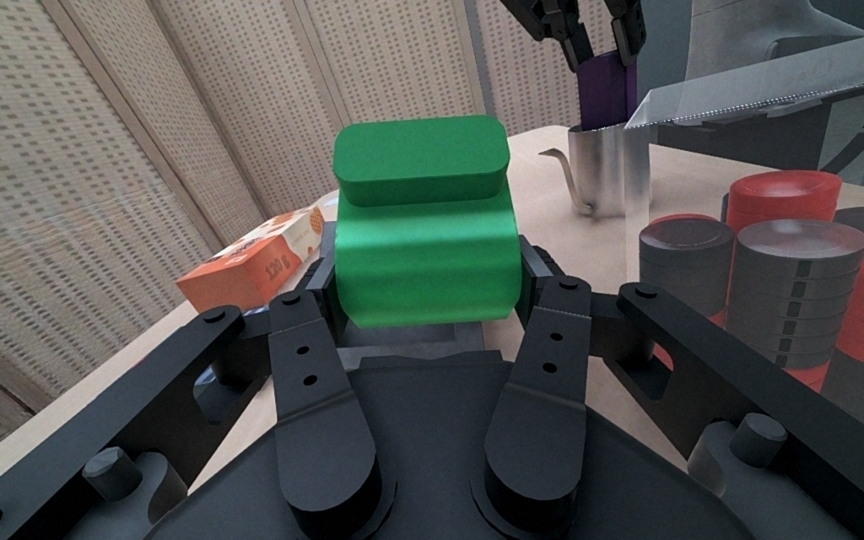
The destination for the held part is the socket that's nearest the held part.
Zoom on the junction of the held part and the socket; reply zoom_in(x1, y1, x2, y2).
zoom_in(220, 50, 610, 440)
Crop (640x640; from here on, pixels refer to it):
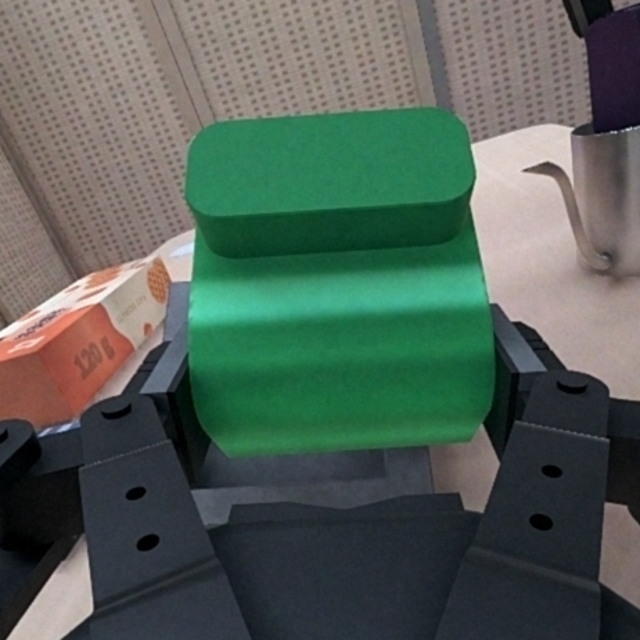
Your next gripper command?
Swing the held part's back end 3 degrees farther from the camera, pivoting on its leading end. Shift the held part 19 mm left and 5 mm farther from the camera. Then push it straight in.
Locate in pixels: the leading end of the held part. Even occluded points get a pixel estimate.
(342, 341)
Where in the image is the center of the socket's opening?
(287, 391)
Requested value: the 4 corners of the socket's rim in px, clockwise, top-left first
(200, 318), (372, 308), (389, 477), (185, 490)
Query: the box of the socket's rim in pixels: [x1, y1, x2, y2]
[185, 308, 389, 490]
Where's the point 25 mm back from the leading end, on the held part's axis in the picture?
(338, 292)
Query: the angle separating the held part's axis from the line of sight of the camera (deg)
28
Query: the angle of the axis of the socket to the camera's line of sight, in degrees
26
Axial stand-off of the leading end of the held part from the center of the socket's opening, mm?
36 mm
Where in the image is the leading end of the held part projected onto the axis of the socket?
(273, 336)
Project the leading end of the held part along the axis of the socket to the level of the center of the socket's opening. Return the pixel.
(344, 396)
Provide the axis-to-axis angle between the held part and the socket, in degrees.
3
